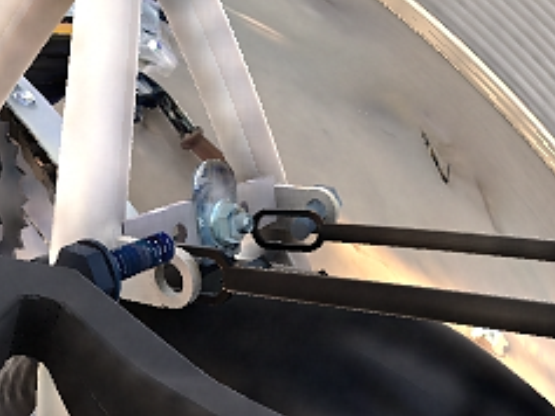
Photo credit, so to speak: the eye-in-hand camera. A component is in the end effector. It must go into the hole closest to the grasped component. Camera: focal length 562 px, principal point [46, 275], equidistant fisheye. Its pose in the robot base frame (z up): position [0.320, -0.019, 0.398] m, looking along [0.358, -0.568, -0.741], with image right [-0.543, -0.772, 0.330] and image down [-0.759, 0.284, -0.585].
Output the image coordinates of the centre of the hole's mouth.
[168, 279]
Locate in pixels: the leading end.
[162, 247]
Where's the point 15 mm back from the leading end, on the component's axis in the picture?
[104, 270]
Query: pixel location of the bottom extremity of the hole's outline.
[175, 296]
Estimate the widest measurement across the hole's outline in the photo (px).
37 px
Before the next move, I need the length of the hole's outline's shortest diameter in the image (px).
26 px
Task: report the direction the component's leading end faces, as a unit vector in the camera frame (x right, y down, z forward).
[0.77, -0.28, 0.57]
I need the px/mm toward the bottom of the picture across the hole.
5.1
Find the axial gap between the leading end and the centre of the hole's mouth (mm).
5.3 mm
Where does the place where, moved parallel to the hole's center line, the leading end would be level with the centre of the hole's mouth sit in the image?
[180, 240]
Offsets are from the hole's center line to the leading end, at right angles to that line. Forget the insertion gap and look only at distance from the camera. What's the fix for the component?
Move it away from the camera.
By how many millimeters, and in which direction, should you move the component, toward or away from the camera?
6.7 mm away from the camera
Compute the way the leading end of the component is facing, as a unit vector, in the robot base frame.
[0.00, -1.00, 0.00]
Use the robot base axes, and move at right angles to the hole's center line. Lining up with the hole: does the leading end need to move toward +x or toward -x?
-x
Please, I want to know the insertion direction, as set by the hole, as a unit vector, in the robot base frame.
[0.00, -1.00, -0.02]
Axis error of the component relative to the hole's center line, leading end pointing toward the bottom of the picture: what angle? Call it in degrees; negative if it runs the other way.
0
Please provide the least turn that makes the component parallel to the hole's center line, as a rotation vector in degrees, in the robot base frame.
[1, 0, 0]
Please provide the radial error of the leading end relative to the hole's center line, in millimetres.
9.1 mm
